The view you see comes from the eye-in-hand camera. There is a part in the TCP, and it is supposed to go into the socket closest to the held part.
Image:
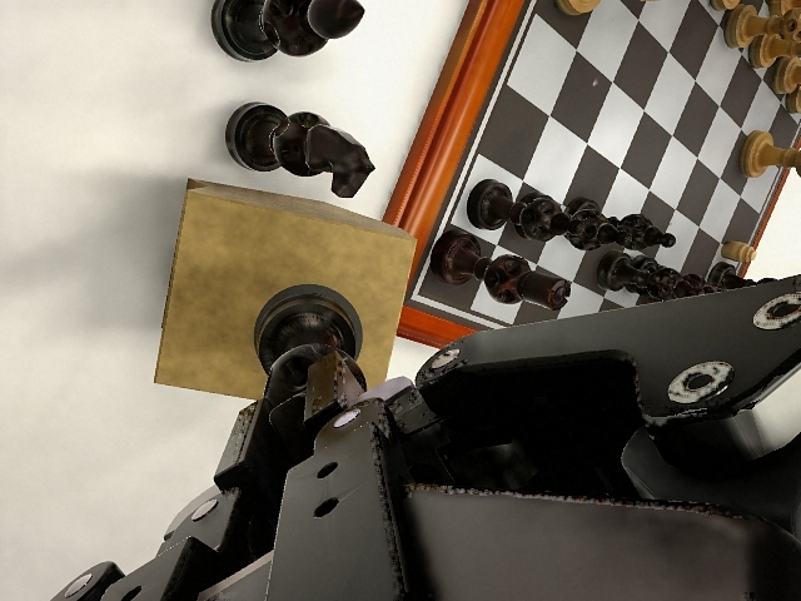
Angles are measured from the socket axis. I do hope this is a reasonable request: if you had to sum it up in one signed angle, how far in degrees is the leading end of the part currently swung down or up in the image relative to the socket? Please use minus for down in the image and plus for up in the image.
+4.7°
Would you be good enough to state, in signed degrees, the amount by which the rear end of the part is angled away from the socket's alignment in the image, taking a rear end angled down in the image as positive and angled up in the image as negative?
+4.7°
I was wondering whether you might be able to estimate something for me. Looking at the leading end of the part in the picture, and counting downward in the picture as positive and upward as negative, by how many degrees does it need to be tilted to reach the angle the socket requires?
+4.7°
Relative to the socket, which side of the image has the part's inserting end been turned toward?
Left
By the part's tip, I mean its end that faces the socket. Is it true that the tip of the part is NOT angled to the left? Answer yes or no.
no
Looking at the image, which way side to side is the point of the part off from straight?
Left
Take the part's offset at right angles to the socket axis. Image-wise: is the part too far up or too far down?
Too far up
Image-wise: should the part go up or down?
Down
